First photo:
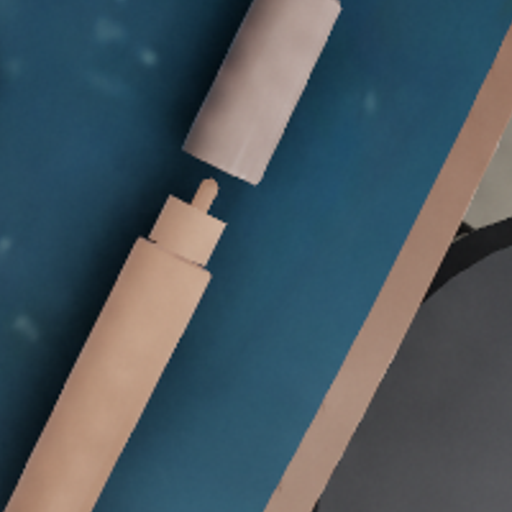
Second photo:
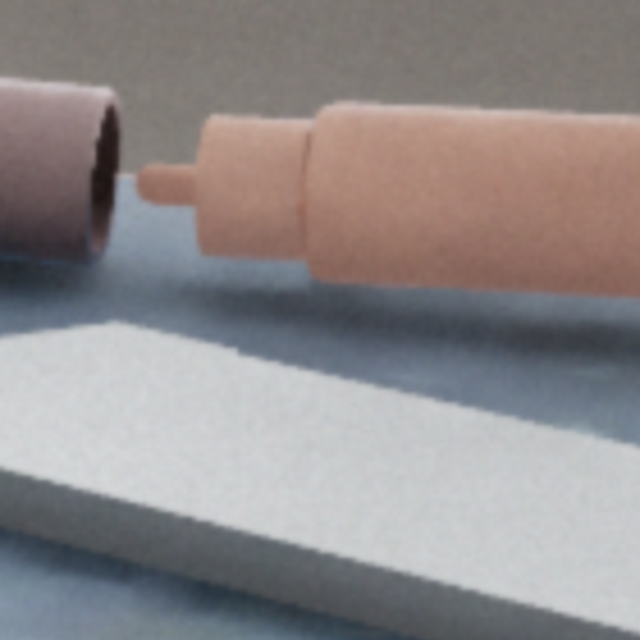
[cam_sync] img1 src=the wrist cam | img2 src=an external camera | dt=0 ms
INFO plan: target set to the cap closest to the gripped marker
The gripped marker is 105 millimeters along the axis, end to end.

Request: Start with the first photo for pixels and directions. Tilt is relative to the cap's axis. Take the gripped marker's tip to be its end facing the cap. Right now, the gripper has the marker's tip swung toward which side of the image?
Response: Right
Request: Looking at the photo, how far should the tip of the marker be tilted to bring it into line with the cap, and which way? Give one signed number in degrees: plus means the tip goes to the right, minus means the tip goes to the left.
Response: -2°
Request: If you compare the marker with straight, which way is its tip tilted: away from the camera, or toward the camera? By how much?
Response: Away from the camera, 4 degrees
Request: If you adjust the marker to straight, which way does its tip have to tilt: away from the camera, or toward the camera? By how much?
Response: Toward the camera, 4 degrees
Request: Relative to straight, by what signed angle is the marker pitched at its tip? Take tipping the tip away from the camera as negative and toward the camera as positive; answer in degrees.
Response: -4°
